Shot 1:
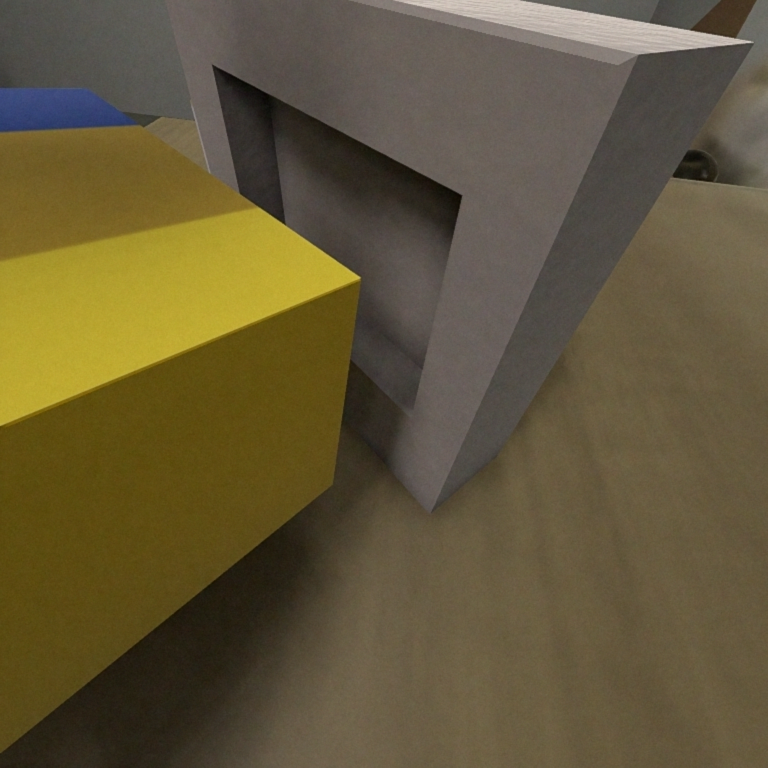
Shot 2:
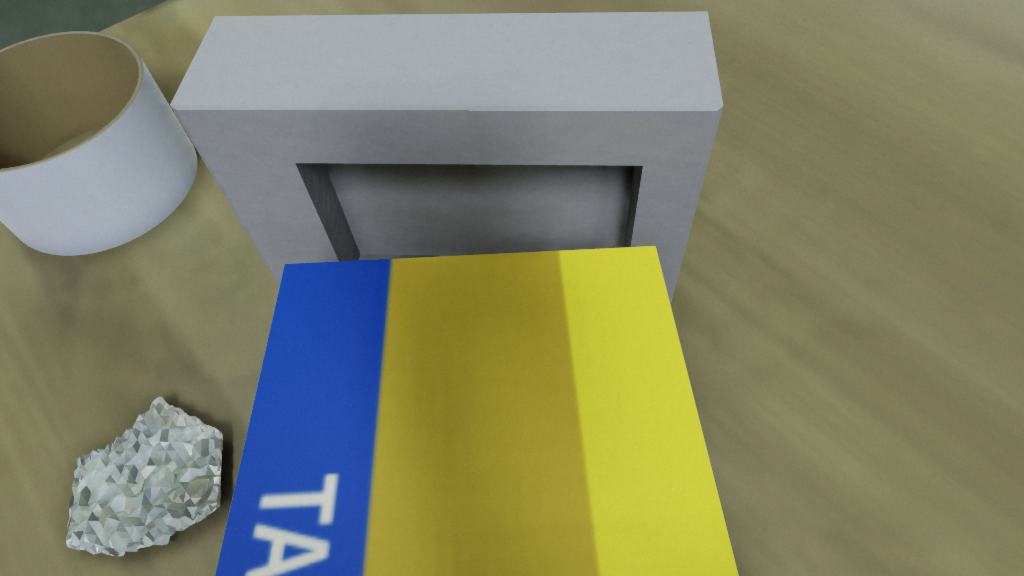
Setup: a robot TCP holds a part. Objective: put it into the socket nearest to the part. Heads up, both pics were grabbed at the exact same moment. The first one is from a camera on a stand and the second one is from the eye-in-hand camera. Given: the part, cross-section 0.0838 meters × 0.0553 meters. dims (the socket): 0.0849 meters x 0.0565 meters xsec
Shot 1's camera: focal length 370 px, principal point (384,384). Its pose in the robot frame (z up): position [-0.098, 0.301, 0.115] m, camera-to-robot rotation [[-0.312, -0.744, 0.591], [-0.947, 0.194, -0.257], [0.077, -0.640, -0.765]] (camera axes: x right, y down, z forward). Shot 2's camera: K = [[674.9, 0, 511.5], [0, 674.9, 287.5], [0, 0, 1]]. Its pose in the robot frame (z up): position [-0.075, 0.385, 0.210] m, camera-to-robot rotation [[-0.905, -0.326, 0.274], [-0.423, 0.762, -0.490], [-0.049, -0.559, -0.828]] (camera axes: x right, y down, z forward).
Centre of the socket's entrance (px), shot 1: (313,245)
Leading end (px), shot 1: (216,296)
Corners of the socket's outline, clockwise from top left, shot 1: (211,64), (462,195), (411,418), (255,265)
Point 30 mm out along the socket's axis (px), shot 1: (196,284)
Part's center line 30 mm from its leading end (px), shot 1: (56,351)
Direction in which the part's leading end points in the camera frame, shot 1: [0.68, -0.46, 0.58]
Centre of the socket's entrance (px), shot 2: (476,236)
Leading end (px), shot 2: (478,327)
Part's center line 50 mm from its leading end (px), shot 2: (481,519)
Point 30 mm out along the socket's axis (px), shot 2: (465,330)
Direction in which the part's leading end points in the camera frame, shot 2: [-0.05, -0.77, 0.64]
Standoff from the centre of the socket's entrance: 27.5 mm
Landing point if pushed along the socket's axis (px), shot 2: (486,243)
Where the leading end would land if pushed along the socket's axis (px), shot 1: (320,259)
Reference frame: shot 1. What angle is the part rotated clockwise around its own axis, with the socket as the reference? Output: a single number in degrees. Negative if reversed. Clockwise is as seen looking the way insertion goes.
2
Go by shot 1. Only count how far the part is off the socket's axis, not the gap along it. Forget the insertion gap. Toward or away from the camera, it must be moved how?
Away from the camera
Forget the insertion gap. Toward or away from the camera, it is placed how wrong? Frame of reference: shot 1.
Too much toward the camera
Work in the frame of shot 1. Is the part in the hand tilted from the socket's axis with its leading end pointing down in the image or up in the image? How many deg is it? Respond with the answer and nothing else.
Down, 1 deg
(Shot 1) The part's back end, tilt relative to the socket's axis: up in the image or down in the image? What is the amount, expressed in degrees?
Up, 1 deg
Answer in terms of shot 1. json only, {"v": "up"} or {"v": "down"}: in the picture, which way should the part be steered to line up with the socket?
{"v": "up"}
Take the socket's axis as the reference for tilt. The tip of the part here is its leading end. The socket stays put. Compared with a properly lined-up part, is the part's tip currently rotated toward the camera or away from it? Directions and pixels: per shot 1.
The tip is rotated 9° away from the camera.
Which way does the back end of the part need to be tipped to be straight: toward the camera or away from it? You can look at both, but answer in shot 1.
The back end needs to be tipped away from the camera.
